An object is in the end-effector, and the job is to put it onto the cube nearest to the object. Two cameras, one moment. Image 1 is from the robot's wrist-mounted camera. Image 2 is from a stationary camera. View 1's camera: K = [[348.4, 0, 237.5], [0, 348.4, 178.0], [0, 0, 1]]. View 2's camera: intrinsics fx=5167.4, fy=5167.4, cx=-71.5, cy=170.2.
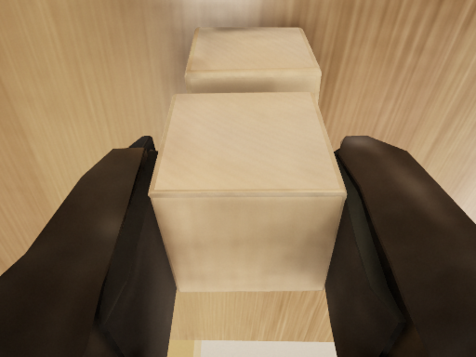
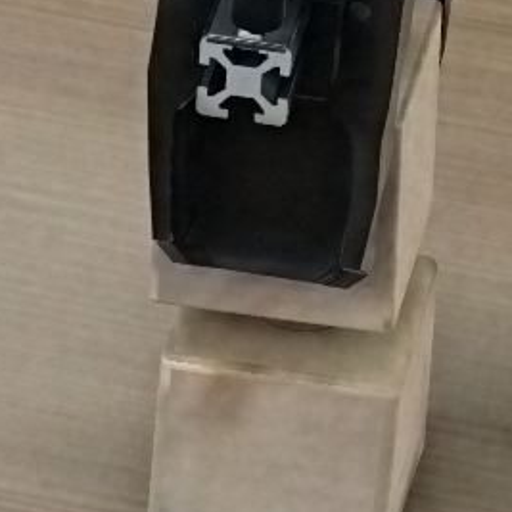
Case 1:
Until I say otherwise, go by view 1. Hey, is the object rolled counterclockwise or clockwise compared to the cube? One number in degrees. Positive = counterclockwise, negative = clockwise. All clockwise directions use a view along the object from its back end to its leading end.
0.4
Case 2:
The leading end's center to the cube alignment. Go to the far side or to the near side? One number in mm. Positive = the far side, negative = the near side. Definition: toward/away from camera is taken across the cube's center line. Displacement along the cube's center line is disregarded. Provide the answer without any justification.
-1.8
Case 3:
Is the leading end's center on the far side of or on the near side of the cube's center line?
Far side
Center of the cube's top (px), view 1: (253, 127)
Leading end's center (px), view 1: (246, 147)
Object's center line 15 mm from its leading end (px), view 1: (246, 190)
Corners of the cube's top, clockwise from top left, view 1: (182, 73), (325, 68), (310, 170), (197, 173)
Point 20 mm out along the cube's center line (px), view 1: (257, 180)
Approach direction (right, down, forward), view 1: [-0.01, -0.66, 0.75]
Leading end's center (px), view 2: (292, 253)
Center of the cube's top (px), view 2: (301, 303)
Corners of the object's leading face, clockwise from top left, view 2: (193, 170), (432, 204), (395, 339), (147, 303)
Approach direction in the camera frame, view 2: [-0.03, 0.84, 0.55]
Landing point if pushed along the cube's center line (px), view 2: (289, 291)
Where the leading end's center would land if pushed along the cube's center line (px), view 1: (245, 134)
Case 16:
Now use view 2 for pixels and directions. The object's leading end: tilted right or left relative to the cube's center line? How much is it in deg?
0.5° right
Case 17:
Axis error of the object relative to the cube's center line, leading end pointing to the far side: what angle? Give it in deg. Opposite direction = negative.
-0.9
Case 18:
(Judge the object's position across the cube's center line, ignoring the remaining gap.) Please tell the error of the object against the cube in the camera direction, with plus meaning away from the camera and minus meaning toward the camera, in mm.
+2.3 mm
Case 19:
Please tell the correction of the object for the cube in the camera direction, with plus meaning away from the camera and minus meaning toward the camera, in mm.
-2.3 mm
